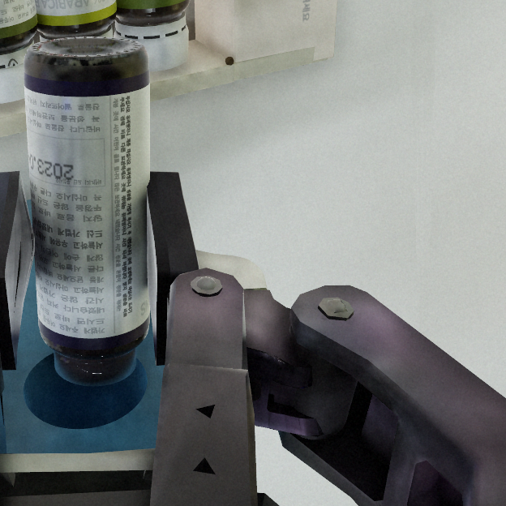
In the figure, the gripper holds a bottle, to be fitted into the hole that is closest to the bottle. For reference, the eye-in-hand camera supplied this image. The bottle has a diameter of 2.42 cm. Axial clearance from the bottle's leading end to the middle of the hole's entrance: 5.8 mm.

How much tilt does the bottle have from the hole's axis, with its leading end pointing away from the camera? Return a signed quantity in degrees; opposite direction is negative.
-7
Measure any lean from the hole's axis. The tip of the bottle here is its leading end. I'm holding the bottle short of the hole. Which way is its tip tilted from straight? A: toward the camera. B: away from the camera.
A
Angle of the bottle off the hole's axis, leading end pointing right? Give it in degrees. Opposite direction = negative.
-5
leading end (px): (95, 362)
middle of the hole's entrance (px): (85, 383)
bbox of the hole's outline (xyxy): [23, 343, 147, 428]
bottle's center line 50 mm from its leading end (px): (89, 147)
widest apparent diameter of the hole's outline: 125 px
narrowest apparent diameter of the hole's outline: 84 px
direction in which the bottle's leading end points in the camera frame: [0.01, 0.93, 0.38]
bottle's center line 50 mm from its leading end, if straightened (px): (70, 161)
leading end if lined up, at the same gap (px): (82, 363)
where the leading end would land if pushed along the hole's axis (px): (98, 382)
